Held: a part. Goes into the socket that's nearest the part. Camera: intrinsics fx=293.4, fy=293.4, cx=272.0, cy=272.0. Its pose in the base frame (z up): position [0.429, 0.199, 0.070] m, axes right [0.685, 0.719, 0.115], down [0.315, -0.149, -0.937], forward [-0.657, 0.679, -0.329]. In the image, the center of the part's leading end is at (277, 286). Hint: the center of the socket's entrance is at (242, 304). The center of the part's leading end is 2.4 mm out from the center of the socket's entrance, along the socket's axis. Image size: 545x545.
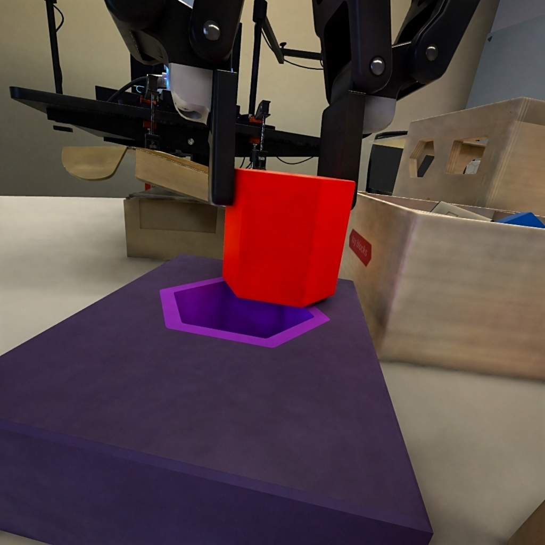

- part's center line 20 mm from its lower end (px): (283, 233)
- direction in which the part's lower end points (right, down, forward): [-0.10, 0.93, 0.34]
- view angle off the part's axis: 67 degrees
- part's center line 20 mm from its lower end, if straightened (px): (284, 233)
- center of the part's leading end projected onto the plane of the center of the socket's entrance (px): (276, 292)

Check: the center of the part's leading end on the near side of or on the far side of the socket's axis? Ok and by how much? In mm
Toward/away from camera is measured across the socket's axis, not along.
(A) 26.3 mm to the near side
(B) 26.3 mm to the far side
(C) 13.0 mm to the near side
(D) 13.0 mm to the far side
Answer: D

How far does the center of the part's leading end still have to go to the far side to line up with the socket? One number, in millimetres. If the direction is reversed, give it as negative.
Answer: -13.0

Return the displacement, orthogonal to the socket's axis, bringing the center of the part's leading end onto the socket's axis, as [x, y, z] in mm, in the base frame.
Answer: [1.5, -17.2, 0.0]

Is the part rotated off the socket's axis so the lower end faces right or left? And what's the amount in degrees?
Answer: 1 degree right

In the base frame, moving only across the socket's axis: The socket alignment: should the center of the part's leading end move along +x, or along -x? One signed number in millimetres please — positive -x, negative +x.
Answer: -1.5

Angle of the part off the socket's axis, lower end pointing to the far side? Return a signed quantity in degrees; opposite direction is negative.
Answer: 1

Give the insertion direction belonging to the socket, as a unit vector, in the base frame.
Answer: [0.00, 0.00, -1.00]
